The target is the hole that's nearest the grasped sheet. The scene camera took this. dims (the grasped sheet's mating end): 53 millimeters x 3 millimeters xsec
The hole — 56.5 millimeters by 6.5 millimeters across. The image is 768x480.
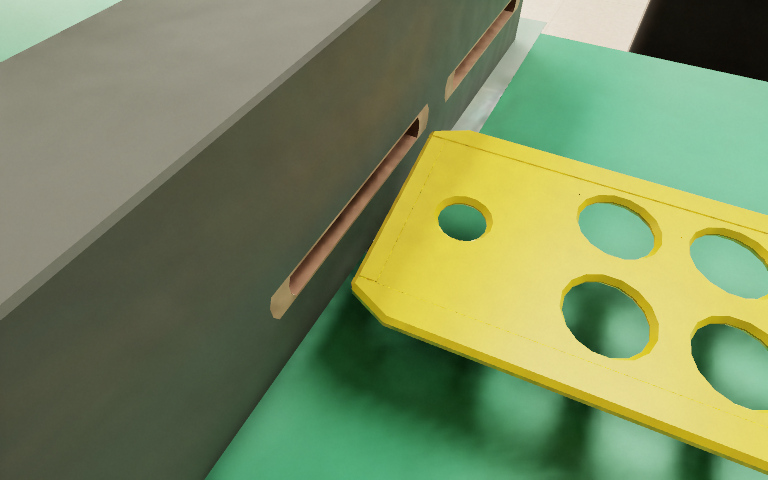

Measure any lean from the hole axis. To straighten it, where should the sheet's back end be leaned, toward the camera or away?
It should be leaned toward the camera.

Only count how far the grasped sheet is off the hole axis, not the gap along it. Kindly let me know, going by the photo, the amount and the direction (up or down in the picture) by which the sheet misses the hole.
Up, 1 mm

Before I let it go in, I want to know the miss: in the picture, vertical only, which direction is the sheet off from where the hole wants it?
Up

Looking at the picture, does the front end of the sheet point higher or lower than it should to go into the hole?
lower

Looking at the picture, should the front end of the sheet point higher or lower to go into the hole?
higher

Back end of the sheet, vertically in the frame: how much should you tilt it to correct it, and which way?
2.2°, down

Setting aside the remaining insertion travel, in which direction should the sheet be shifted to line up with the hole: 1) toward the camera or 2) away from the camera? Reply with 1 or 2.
2
